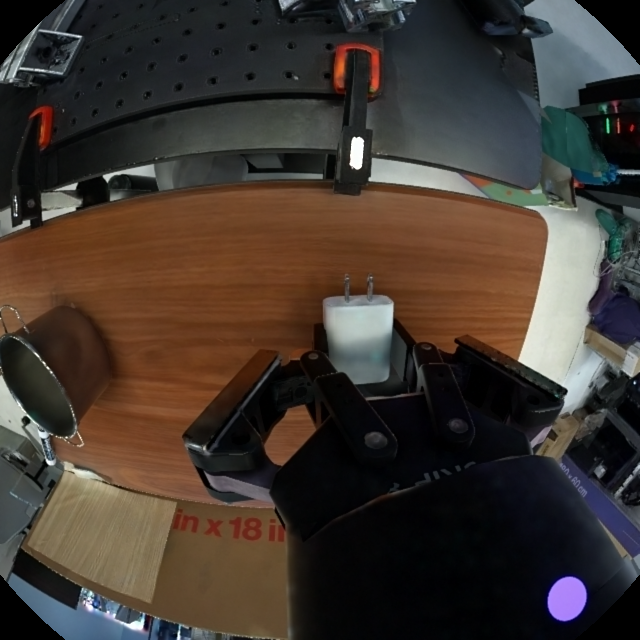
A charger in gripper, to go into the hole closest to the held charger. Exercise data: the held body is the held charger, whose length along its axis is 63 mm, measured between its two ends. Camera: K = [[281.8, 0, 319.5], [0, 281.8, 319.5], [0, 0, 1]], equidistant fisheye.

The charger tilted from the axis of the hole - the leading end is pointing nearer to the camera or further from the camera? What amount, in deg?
Nearer, 2°
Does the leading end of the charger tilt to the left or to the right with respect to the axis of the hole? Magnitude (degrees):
Right, 8°
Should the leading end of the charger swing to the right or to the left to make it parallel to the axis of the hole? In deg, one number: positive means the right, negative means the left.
-8
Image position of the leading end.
(357, 374)
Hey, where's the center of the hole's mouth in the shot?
(394, 385)
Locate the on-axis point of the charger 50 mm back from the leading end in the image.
(357, 295)
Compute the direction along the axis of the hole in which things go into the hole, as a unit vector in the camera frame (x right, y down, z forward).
[-0.09, 0.92, 0.39]
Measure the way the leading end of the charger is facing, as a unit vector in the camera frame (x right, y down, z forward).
[0.04, 0.94, 0.33]
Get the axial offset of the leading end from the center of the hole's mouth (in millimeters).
4.4 mm
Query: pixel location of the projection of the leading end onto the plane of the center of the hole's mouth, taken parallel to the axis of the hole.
(356, 380)
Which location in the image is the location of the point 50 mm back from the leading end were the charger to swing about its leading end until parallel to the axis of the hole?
(370, 297)
